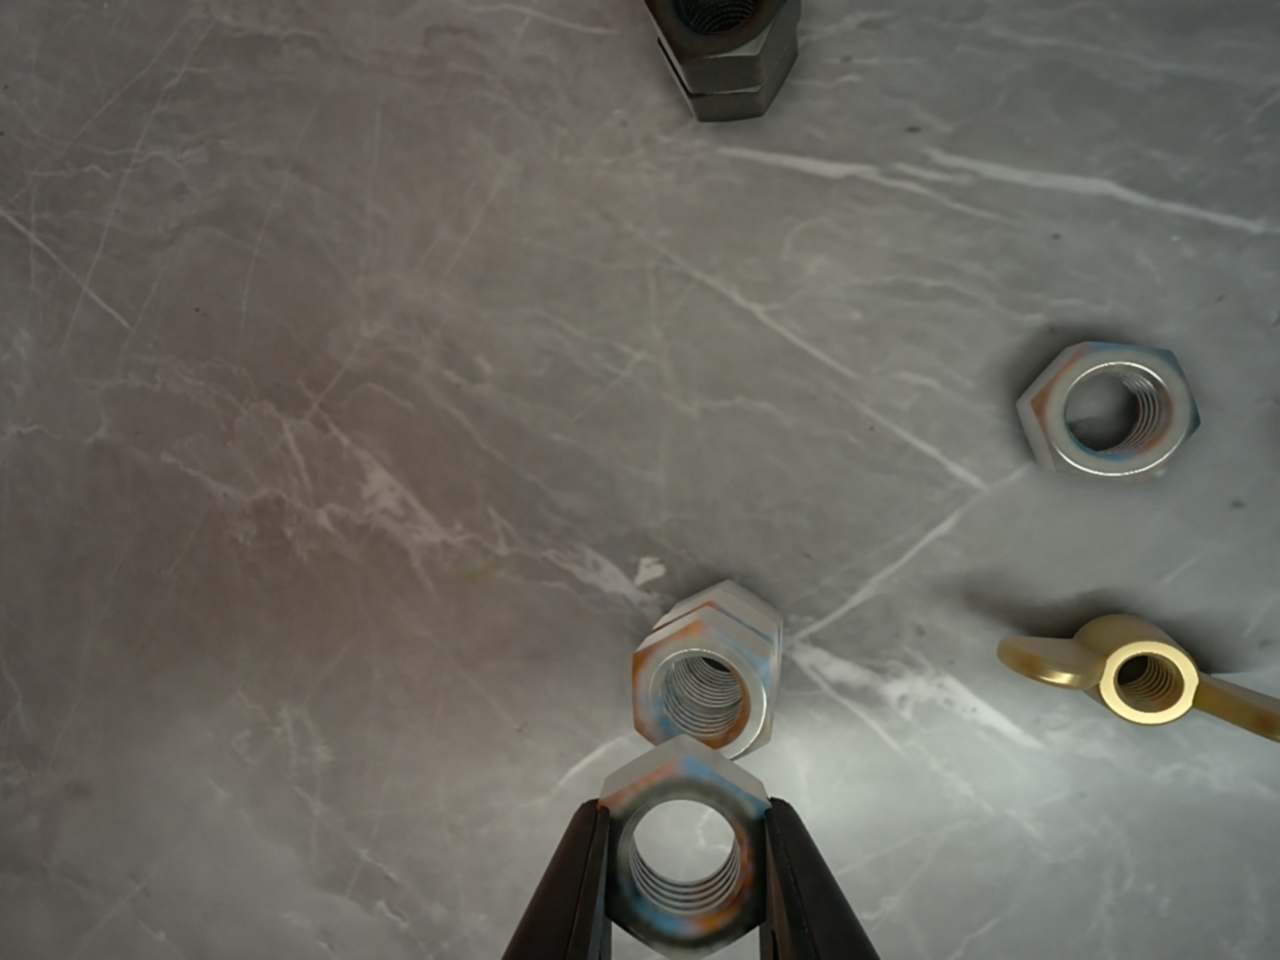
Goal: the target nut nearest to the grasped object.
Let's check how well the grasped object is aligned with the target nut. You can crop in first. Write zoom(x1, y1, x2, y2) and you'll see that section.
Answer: zoom(370, 430, 900, 960)
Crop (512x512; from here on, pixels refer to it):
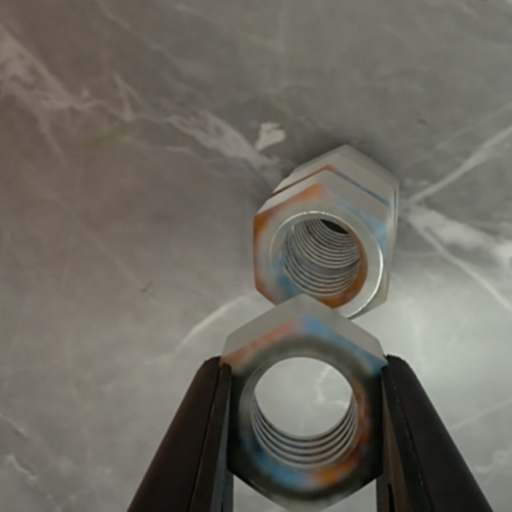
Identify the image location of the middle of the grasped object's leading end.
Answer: (302, 380)
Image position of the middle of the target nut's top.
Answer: (316, 261)
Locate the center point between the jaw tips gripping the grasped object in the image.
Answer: (303, 387)
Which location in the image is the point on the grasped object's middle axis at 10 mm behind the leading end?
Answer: (303, 410)
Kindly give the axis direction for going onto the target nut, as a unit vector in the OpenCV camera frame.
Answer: [0.26, -0.08, 0.96]
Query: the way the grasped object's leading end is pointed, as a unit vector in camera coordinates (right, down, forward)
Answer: [0.05, 0.10, 0.99]
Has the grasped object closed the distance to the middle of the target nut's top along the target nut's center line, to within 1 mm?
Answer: no
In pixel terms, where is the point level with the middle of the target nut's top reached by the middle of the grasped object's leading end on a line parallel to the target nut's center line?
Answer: (319, 331)
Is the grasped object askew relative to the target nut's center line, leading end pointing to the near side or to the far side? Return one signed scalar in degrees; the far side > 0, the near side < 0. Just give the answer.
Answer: +14
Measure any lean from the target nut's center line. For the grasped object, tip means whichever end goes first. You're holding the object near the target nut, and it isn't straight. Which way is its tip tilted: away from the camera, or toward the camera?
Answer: away
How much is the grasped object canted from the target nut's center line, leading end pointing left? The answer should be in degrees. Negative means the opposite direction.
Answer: +8
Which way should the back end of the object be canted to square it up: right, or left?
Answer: It should be canted left.
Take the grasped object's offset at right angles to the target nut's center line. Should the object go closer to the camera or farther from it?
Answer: Closer
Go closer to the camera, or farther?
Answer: Closer.
